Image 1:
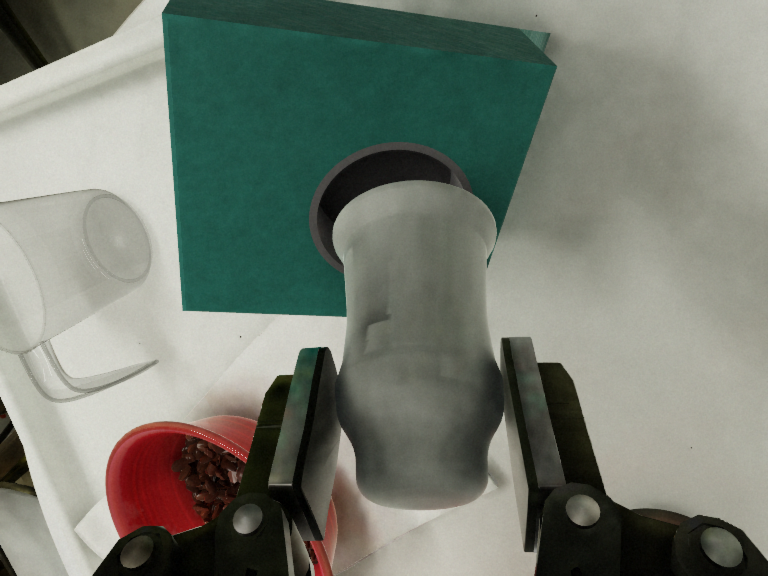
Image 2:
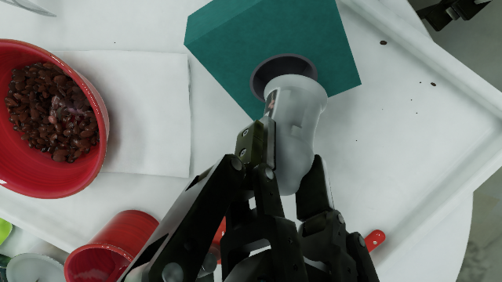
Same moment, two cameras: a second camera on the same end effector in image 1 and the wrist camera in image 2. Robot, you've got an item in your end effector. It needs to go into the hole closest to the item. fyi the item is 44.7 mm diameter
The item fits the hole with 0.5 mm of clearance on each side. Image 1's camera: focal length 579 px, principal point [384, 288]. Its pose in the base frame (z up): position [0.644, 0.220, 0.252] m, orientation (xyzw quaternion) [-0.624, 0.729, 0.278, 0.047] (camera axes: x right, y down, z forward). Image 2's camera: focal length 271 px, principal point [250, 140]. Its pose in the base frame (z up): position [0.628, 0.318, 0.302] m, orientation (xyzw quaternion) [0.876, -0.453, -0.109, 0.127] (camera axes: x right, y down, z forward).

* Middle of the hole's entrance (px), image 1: [392, 219]
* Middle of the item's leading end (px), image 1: [413, 234]
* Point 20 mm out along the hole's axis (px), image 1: [402, 258]
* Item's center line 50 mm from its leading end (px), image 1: [419, 407]
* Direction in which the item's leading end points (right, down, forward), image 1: [0.00, -0.84, 0.54]
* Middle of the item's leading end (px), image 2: [295, 96]
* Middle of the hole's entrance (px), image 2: [283, 82]
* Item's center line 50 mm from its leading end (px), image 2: [280, 158]
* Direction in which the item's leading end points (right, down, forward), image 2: [0.26, -0.83, 0.49]
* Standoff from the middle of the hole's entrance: 17 mm
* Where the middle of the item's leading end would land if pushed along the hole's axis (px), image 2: [292, 81]
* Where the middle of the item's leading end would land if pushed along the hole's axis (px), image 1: [404, 203]
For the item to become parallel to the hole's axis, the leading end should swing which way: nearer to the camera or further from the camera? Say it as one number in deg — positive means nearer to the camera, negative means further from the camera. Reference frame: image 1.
-15.5
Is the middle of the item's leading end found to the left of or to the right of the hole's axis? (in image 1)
Right
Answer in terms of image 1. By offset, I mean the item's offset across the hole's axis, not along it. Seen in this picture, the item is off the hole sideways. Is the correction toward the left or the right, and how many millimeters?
Toward the left, 5 mm
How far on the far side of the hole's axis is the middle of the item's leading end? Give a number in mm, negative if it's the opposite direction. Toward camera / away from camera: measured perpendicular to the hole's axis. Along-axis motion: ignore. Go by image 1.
-4
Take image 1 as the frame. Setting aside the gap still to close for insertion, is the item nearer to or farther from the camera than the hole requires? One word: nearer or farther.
nearer
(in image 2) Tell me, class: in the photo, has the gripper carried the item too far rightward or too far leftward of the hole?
It has carried it too far rightward.
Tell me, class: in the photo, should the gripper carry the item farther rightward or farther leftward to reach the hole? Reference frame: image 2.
It should carry it farther leftward.
